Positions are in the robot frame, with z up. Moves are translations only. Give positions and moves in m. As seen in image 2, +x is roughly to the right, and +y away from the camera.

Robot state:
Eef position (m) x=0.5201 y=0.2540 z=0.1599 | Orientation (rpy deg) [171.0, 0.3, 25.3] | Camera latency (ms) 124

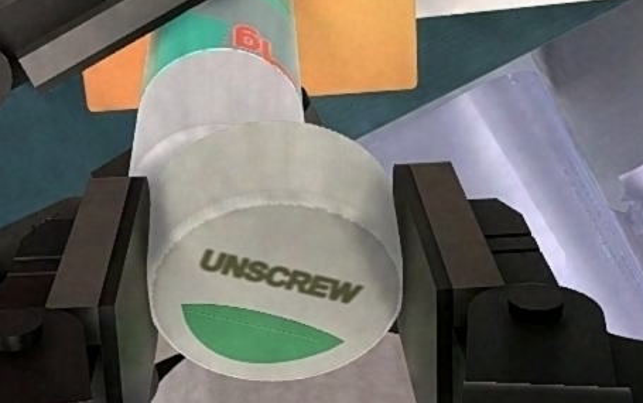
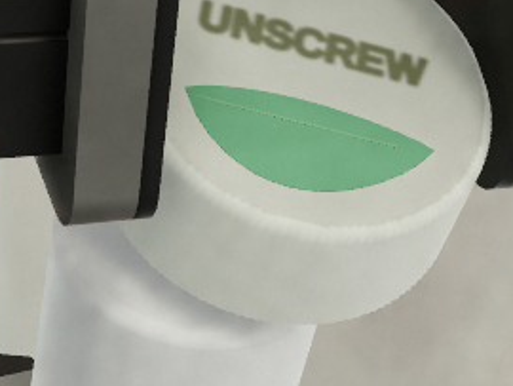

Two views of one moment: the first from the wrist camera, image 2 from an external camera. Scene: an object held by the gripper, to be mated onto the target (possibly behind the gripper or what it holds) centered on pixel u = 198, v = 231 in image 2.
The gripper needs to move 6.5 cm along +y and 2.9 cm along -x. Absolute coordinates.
x=0.4911 y=0.3190 z=0.1599
